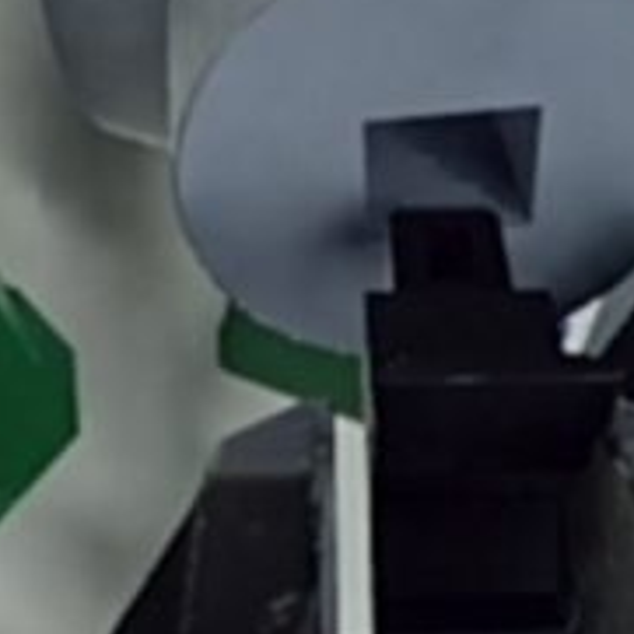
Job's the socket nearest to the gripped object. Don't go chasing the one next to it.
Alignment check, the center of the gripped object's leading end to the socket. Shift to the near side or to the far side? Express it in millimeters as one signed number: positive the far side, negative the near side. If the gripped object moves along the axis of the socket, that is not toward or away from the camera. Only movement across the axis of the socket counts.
-4.6
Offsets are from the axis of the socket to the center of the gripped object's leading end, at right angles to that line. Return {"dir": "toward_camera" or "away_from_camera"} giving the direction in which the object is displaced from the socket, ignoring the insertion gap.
{"dir": "away_from_camera"}
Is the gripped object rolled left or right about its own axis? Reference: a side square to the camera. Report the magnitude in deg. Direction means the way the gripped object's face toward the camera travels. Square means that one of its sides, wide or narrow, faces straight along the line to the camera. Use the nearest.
right, 8.2 deg
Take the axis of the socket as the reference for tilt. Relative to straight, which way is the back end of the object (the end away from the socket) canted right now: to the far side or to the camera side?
Camera side
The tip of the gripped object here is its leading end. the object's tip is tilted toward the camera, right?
no
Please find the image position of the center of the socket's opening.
(452, 175)
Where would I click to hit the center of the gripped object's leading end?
(439, 233)
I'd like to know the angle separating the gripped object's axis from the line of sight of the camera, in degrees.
38.9 deg
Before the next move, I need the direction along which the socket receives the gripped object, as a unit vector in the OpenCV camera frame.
[-0.12, -0.77, 0.62]
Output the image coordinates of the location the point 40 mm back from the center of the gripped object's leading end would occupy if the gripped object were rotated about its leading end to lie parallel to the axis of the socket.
(518, 538)
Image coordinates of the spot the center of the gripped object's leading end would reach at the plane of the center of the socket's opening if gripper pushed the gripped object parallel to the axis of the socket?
(434, 212)
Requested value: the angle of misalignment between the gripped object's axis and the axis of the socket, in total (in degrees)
6.8 deg
